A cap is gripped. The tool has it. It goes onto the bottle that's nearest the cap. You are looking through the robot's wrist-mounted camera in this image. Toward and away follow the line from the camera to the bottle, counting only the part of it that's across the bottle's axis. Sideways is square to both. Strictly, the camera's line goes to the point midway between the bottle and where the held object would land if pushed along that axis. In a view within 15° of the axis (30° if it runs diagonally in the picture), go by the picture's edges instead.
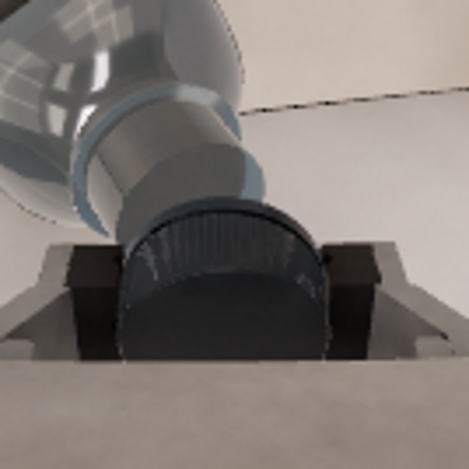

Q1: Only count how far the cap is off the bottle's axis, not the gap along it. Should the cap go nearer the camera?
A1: Yes

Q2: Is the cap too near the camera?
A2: No

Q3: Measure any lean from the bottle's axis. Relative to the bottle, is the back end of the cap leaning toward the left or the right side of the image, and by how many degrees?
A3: Toward the left side, 22 degrees

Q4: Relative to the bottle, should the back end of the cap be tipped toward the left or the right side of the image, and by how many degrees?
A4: Toward the right side, 22 degrees

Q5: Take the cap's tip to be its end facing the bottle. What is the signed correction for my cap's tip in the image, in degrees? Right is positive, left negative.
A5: -22°

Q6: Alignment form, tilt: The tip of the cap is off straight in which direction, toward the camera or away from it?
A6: The tip is off straight by 16° away from the camera.

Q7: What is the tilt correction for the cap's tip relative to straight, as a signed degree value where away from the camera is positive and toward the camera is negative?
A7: -16°
